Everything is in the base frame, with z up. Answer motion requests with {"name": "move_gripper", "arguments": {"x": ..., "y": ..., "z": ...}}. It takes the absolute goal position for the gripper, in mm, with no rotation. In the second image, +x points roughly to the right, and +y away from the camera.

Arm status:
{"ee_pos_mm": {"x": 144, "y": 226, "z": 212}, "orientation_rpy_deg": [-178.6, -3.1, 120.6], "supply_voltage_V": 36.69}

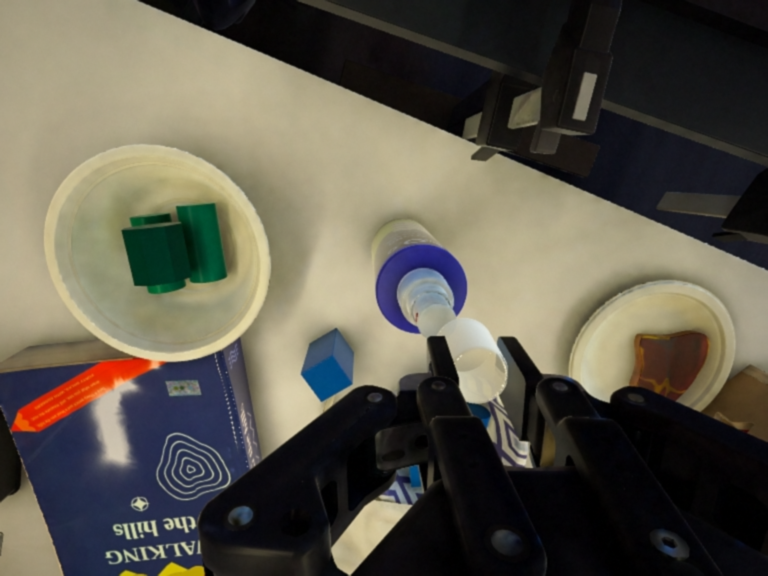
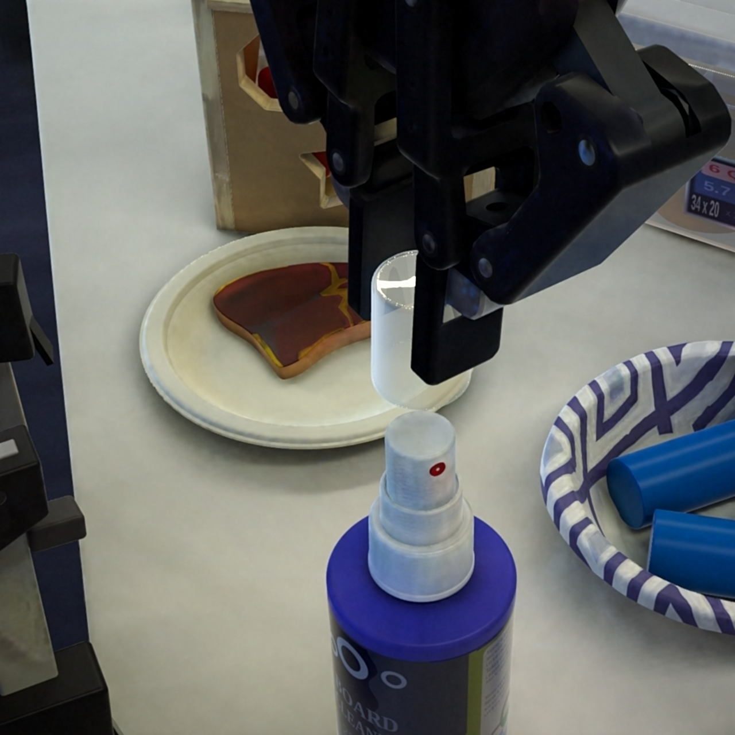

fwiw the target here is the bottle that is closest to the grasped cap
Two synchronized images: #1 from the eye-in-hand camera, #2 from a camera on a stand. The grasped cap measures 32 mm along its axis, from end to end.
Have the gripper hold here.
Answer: {"name": "move_gripper", "arguments": {"x": 144, "y": 226, "z": 212}}
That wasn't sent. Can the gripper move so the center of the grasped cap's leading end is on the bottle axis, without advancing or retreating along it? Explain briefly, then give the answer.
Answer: Now at {"x": 144, "y": 226, "z": 212}
Move by {"x": -1, "y": -12, "z": 0}
x: 144 - 1 = 143
y: 226 - 12 = 214
z: 212 + 0 = 212
Answer: {"name": "move_gripper", "arguments": {"x": 143, "y": 214, "z": 212}}
